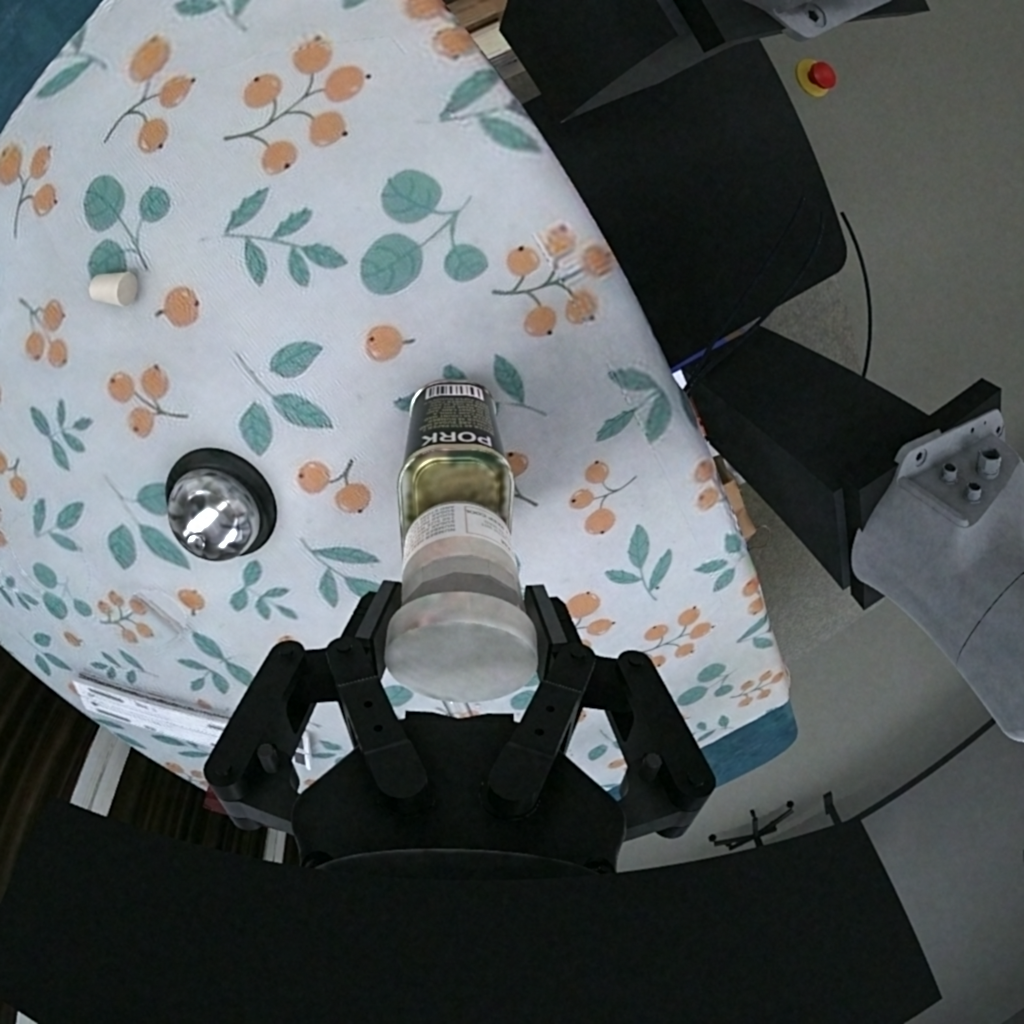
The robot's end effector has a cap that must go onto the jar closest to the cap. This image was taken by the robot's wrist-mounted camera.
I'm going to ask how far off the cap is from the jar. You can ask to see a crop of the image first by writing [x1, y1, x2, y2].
[330, 460, 590, 720]
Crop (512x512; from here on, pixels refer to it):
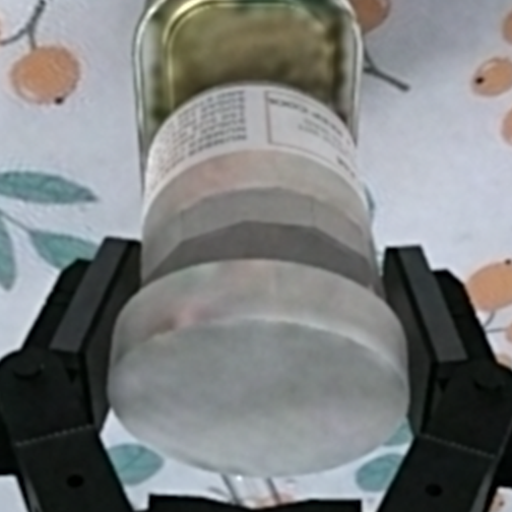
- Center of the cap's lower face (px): [259, 352]
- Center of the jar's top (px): [261, 316]
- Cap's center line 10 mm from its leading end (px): [258, 397]
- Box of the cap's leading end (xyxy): [114, 258, 406, 426]
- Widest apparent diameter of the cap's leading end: 293 px
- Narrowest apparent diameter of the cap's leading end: 168 px
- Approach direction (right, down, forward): [-0.12, -0.54, 0.84]
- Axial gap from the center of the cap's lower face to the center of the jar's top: 9.8 mm
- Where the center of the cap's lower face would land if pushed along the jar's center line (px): [257, 316]

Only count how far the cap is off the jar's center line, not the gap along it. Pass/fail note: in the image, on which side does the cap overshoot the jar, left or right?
Left

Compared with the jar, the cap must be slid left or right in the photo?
Right

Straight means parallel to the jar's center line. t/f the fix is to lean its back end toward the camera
true

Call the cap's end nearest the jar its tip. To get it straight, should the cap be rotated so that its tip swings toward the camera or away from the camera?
Away from the camera
